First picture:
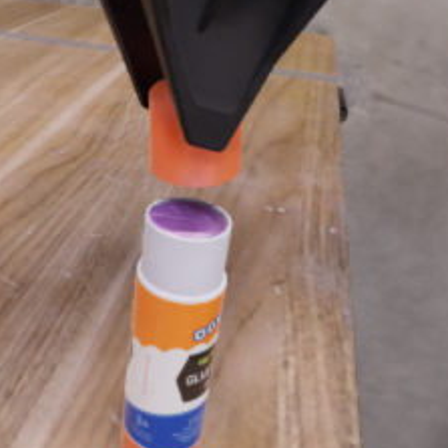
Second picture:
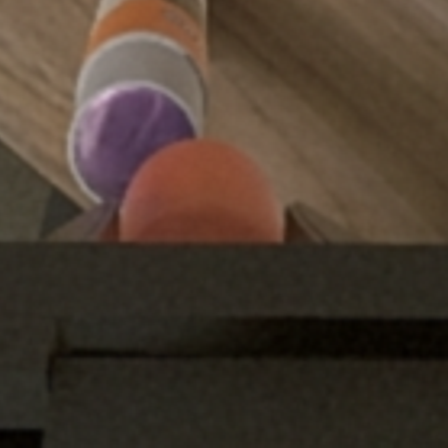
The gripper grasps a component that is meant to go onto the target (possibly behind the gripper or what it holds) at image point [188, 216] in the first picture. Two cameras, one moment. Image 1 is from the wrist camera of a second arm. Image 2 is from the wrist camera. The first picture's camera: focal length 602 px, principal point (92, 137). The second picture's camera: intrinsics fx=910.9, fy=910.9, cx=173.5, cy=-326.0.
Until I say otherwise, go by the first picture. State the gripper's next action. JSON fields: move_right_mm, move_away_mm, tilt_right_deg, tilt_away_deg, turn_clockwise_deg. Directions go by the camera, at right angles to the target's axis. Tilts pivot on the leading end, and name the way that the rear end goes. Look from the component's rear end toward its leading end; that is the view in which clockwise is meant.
{"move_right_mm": 0.1, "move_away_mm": -13.9, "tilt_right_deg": 6, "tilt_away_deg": 3, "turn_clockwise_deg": 0}
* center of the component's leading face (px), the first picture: (194, 165)
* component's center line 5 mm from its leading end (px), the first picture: (195, 150)
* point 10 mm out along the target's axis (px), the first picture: (192, 185)
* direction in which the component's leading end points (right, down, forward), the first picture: [0.06, 0.91, 0.42]
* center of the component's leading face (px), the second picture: (200, 221)
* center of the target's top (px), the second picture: (134, 148)
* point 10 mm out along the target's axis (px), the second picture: (130, 179)
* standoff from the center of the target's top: 9.8 mm
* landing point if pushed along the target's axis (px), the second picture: (200, 188)
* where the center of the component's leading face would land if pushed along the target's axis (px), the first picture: (191, 194)
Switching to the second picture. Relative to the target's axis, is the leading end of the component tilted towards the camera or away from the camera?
away
